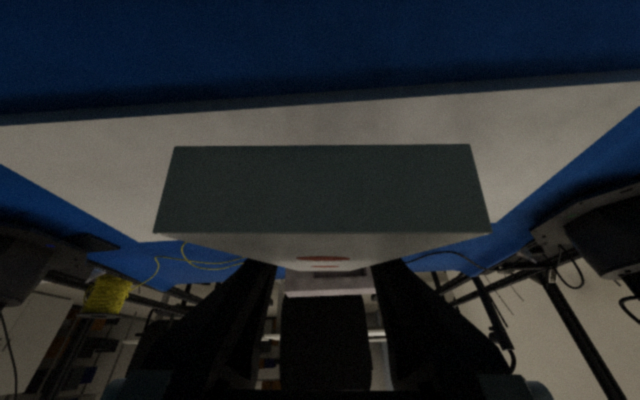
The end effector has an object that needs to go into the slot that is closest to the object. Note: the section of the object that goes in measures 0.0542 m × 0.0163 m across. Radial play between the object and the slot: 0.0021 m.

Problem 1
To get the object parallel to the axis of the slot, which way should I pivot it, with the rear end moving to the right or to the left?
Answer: left

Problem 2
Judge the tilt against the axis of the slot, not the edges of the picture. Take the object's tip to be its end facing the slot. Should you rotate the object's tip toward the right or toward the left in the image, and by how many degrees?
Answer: Toward the right, 2°

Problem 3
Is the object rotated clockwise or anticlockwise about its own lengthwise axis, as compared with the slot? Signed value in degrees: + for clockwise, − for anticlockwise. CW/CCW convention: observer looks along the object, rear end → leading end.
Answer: +2

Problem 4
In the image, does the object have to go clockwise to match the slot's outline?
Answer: No.

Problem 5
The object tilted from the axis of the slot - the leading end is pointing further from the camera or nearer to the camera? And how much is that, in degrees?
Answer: 15° further

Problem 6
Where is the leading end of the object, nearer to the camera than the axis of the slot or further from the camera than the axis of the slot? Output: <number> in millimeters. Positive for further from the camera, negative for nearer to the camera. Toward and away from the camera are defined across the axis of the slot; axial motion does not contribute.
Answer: +3

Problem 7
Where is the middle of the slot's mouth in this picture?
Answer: [339, 267]

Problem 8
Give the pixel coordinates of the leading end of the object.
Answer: [324, 263]

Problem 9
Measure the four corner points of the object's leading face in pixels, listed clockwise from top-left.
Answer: [299, 255], [348, 255], [349, 271], [299, 271]

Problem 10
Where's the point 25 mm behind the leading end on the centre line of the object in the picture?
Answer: [324, 261]

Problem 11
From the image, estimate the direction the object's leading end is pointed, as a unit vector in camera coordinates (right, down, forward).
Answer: [0.02, 0.33, 0.94]

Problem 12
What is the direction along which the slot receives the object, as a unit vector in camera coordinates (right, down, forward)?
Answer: [0.04, 0.57, 0.82]

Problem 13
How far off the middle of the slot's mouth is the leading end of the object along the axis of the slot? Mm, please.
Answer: Unclear at this size: roughly 0 to 15 mm. A closer look would help.

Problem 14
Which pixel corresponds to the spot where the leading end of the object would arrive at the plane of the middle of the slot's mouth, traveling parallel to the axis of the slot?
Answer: [324, 264]
